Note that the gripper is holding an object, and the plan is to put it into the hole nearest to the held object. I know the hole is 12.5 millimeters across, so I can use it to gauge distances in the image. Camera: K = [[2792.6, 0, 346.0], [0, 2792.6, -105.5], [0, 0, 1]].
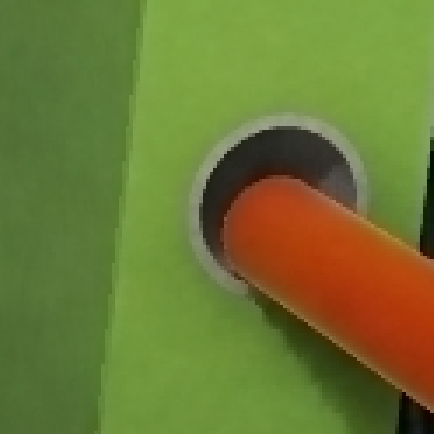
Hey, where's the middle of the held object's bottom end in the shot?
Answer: [272, 228]
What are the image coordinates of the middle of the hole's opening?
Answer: [279, 207]
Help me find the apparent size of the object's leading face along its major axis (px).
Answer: 112
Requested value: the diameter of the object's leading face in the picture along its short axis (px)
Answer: 97
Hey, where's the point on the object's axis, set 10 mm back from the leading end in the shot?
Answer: [328, 265]
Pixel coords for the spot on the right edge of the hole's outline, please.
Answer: [356, 198]
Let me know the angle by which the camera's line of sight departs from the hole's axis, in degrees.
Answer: 25.9
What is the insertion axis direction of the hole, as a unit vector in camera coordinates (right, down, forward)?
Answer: [-0.36, -0.18, 0.92]
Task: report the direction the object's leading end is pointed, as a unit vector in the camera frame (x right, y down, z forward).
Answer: [-0.43, -0.16, 0.89]
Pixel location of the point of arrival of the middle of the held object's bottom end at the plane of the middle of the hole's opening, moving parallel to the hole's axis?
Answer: [267, 224]
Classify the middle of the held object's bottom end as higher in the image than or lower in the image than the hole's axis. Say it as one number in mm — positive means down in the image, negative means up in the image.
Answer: 1
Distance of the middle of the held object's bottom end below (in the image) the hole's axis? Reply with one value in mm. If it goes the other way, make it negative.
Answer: 1
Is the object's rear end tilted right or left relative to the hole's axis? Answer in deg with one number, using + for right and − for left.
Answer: 4.4
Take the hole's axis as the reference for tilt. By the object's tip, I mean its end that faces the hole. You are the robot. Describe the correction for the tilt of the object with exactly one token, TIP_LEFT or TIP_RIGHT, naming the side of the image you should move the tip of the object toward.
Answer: TIP_RIGHT
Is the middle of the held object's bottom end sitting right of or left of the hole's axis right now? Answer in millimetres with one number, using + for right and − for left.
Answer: -1
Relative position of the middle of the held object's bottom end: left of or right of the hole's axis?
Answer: Left
